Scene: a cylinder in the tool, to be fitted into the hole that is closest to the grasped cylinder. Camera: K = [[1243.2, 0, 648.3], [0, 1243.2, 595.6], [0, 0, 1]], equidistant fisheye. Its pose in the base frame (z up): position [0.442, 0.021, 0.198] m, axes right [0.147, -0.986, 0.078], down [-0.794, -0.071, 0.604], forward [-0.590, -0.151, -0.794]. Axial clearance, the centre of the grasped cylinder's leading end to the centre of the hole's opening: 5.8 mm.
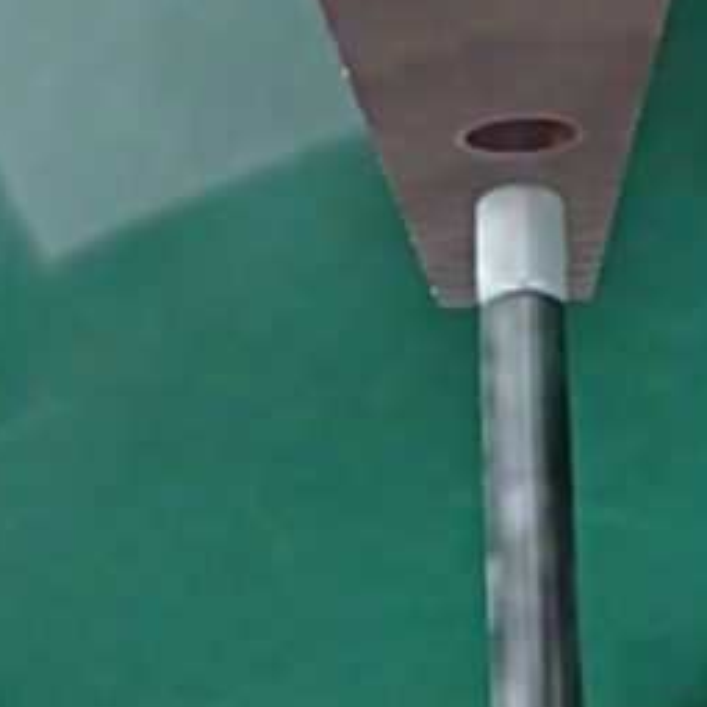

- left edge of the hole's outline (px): (464, 140)

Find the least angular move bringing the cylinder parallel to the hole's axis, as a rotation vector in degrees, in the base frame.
[3, -11, 1]

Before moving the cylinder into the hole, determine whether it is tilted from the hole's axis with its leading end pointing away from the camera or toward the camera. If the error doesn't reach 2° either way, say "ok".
away

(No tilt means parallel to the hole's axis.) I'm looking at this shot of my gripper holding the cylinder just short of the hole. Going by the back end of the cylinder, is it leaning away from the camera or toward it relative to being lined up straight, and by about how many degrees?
Toward the camera, 12°
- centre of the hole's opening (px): (520, 136)
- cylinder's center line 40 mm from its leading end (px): (536, 664)
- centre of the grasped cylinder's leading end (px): (520, 200)

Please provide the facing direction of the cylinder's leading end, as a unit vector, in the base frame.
[0.69, 0.10, -0.72]

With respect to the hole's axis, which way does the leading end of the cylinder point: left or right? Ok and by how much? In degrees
right, 1°
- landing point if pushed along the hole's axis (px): (516, 137)
